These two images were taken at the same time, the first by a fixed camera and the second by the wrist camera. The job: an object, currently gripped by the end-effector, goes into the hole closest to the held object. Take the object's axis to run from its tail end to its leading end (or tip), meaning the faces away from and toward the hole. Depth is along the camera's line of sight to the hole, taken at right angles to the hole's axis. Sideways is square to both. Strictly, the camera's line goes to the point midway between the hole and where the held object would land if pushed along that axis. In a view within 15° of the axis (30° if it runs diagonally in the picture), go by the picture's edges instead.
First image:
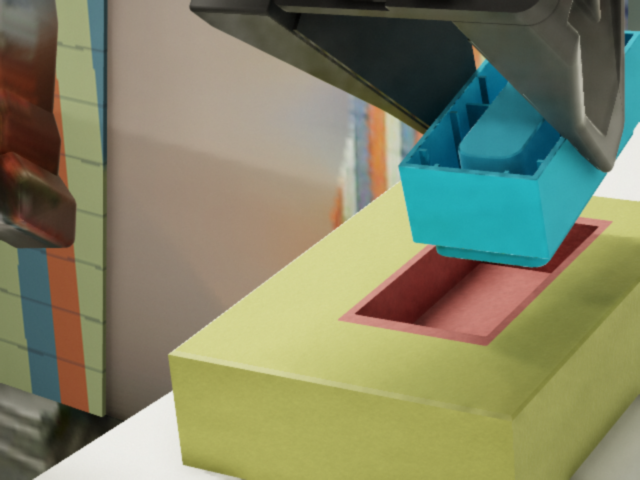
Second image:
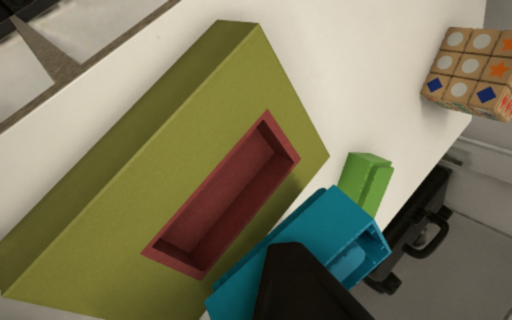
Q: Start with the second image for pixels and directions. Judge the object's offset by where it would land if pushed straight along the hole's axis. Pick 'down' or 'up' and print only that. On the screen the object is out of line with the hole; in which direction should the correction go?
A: up
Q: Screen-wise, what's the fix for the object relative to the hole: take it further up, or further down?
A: Take it further up on the screen.
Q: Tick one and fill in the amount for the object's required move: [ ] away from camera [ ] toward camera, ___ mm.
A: Toward camera, 16 mm
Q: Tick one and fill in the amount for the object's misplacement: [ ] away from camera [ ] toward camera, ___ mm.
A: Away from camera, 16 mm
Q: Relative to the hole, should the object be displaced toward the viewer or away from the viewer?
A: Toward the viewer
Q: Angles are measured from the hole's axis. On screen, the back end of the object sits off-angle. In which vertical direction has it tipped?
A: Down
